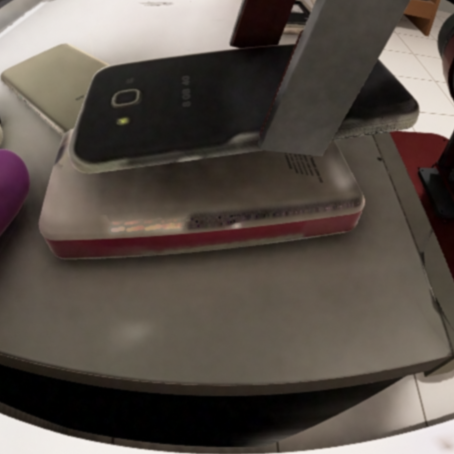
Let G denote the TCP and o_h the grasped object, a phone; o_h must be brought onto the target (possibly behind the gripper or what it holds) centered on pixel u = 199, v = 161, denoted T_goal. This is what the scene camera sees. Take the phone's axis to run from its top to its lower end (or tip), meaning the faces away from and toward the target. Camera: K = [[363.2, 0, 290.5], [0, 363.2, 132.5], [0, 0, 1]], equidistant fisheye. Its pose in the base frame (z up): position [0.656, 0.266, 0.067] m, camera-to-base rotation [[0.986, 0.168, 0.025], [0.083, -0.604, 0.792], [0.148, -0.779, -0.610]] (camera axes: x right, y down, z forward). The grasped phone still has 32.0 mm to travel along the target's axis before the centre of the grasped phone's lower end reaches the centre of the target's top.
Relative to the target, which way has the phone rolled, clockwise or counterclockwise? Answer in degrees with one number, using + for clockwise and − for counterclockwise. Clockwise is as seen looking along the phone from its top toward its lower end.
+1
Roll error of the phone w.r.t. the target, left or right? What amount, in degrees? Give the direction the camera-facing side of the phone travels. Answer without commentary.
1 deg left
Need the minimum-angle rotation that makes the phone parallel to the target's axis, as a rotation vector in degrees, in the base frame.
[-2, 6, 0]
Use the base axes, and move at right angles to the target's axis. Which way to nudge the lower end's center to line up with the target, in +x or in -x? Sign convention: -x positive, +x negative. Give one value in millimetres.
+17.0
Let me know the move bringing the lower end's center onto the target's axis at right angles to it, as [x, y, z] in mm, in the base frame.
[-17.0, -10.5, 0.0]
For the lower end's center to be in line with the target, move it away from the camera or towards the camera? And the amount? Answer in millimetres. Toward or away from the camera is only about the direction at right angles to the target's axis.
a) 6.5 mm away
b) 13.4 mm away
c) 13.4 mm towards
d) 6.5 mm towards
d
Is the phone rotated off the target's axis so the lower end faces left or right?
Right
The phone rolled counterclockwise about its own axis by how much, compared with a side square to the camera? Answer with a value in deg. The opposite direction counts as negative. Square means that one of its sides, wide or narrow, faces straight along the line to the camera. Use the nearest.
+7
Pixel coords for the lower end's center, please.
(241, 99)
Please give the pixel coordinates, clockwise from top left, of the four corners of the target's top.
(66, 126), (319, 114), (364, 197), (39, 224)
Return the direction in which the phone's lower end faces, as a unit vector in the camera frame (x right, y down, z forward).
[-0.04, 0.77, 0.63]
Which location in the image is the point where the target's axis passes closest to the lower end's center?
(198, 106)
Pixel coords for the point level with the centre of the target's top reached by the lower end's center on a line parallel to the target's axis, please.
(237, 153)
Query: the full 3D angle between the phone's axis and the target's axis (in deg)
7
